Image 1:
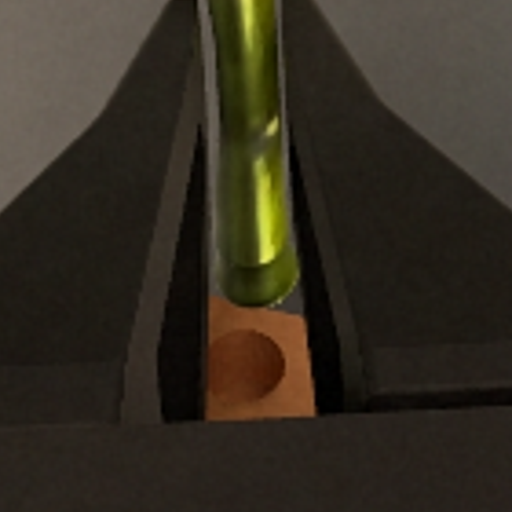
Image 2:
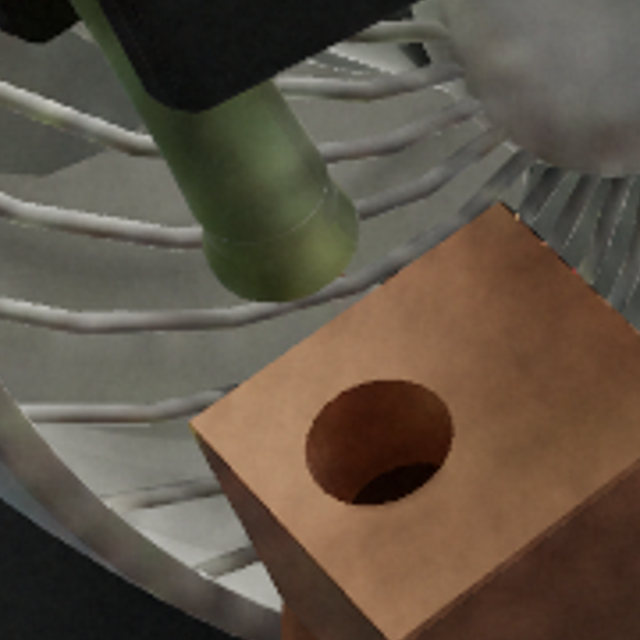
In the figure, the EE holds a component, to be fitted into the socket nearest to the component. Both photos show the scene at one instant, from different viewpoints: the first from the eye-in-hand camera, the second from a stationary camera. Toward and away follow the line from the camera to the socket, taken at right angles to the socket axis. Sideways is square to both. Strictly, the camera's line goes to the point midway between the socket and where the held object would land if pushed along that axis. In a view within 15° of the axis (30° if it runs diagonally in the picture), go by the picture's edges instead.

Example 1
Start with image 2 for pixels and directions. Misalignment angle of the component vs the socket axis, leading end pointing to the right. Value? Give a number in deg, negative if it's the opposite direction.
2.9
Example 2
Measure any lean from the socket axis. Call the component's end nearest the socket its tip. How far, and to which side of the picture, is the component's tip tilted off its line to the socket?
2.9° to the right
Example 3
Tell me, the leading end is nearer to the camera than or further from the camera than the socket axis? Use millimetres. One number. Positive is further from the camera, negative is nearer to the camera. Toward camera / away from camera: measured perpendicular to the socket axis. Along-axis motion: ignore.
3.2
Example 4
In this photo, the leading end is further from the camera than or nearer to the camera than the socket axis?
further
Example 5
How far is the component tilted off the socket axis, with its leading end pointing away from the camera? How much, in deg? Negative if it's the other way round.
2.8
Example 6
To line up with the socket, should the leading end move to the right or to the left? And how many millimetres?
right, 0.4 mm
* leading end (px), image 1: [256, 280]
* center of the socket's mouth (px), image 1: [242, 365]
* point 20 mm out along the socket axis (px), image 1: [234, 279]
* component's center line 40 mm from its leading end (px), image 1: [236, 41]
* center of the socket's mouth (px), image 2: [379, 442]
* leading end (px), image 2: [292, 250]
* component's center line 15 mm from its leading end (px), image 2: [228, 128]
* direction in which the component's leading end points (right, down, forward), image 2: [0.07, 0.40, 0.91]
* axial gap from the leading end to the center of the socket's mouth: 21.7 mm
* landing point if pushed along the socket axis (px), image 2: [361, 412]
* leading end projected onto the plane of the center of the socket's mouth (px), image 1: [263, 374]
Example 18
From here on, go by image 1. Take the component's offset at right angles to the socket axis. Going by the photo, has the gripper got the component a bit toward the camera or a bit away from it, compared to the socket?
A bit toward the camera, 1.7 mm.
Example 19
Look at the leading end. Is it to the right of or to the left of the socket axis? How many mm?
right, 2.8 mm
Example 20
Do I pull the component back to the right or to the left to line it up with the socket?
left
